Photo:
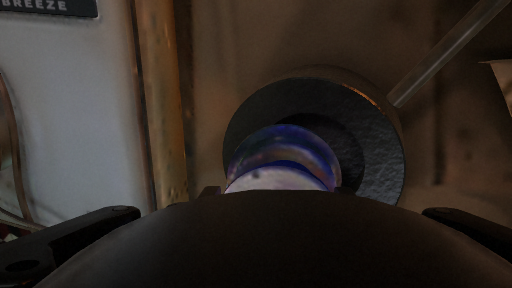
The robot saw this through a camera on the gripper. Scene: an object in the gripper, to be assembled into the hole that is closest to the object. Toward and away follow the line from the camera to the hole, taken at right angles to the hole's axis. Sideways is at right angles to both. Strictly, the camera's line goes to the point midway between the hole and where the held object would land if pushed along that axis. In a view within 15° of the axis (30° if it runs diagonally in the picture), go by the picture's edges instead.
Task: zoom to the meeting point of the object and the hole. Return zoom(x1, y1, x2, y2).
zoom(140, 18, 410, 288)
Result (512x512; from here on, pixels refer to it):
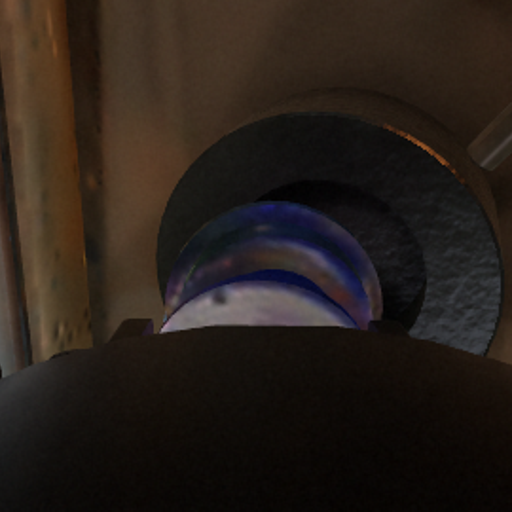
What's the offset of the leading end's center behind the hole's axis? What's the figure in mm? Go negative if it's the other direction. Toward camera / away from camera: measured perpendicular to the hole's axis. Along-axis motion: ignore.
4.0
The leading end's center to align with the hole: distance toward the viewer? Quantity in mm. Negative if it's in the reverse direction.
4.0
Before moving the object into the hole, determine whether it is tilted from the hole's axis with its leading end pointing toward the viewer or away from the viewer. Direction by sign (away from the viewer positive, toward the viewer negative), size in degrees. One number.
11
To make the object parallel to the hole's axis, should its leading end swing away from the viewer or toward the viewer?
Toward
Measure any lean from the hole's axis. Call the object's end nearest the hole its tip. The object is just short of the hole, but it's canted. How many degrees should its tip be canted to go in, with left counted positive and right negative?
-10°
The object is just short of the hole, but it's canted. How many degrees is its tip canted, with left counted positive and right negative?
+10°
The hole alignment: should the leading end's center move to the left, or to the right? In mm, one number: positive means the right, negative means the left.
8.4
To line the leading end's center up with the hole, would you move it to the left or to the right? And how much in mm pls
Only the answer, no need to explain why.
8.4 mm right
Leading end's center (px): x=268, y=312
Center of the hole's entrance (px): x=317, y=285
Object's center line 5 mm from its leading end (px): x=268, y=319
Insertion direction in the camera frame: [0.30, -0.35, 0.89]
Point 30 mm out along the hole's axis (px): x=294, y=336
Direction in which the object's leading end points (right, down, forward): [0.07, -0.26, 0.96]
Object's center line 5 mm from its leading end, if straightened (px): x=263, y=320
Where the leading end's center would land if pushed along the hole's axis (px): x=284, y=283
